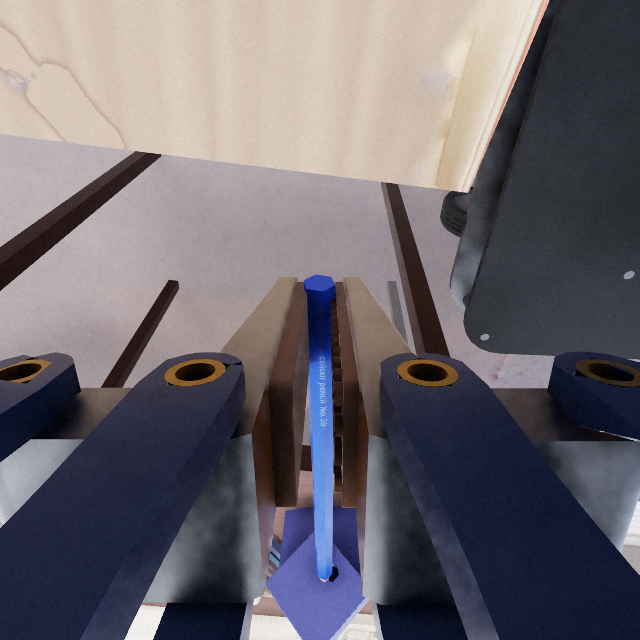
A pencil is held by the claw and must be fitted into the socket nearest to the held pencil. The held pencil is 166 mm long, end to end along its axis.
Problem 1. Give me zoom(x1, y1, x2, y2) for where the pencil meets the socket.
zoom(270, 520, 370, 620)
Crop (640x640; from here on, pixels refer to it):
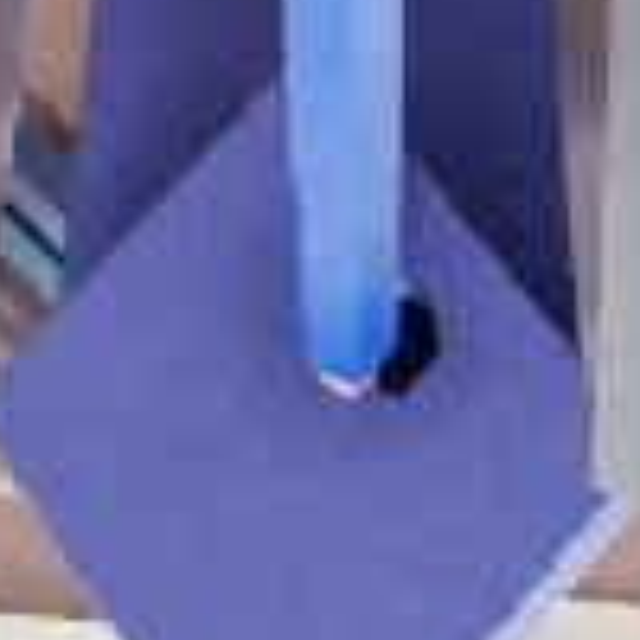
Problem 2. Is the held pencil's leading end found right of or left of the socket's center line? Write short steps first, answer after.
Leading end at (348,395), socket at (386,330)
Gap along the axis ≈ 1.2 mm
Pushed straight in, it lands at (350,397)
Its miss has a component of 36.0 px left
Scale that way ≈ 13.21 px/mm
Offset = 36.0 / 13.21 = 2.7 mm
Final answer: Left
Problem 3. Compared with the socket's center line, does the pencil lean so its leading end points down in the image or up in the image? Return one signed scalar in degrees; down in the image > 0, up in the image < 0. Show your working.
Leading end at (348,395)
50 mm back along its center line: (342,72)
If it were straight, that would be at (228,318)
The difference has a component of 248.9 px up in the image
At about 18.88 px/mm, that's 248.9 / 18.88 = 13.2 mm
Its back end leans asin(13.2 / 50) = 15° that way, so its leading end points down in the image
Final answer: 15
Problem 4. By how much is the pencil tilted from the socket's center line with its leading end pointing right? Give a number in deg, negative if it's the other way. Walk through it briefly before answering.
Leading end at (348,395)
50 mm back along its center line: (342,72)
If it were straight, that would be at (228,318)
The difference has a component of 106.6 px right
At about 16.29 px/mm, that's 106.6 / 16.29 = 6.5 mm
Its back end leans asin(6.5 / 50) = 7° that way, so its leading end points left
Final answer: -7
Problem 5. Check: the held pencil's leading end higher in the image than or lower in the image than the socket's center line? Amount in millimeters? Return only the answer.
4.2 mm lower
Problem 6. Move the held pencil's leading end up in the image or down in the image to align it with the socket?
Up
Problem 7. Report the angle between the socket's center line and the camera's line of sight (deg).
9
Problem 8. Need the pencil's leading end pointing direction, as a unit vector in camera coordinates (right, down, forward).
[0.01, 0.80, 0.60]
